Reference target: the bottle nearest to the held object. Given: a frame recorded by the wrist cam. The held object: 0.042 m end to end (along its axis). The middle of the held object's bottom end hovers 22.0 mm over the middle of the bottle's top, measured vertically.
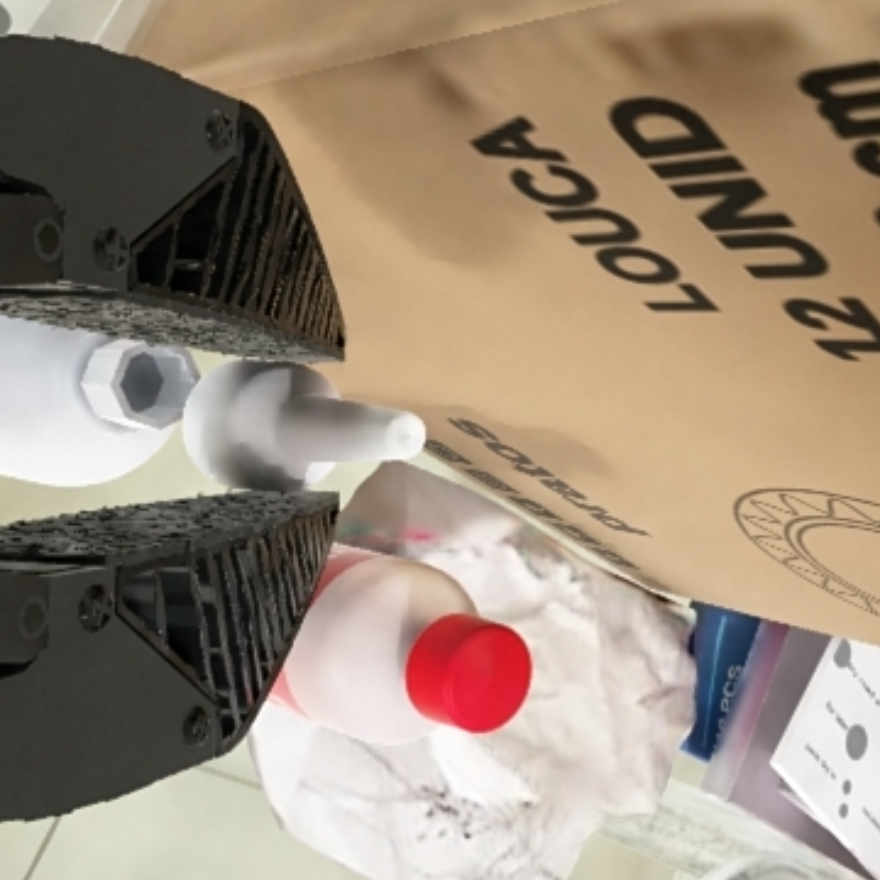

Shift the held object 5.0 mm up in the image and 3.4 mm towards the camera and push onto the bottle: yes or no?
Yes. It's already straight, so go ahead.

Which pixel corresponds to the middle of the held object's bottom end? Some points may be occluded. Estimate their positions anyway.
(242, 424)

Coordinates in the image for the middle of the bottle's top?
(158, 383)

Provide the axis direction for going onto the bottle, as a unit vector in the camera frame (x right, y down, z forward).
[-0.74, -0.05, 0.67]

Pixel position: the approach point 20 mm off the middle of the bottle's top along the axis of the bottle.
(217, 388)

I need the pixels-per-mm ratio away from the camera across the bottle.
6.3

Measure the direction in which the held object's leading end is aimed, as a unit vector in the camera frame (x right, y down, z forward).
[-0.76, -0.03, 0.65]

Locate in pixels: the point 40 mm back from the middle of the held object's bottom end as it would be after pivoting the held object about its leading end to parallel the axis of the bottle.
(392, 440)

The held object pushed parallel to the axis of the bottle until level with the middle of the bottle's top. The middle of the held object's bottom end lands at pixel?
(175, 416)
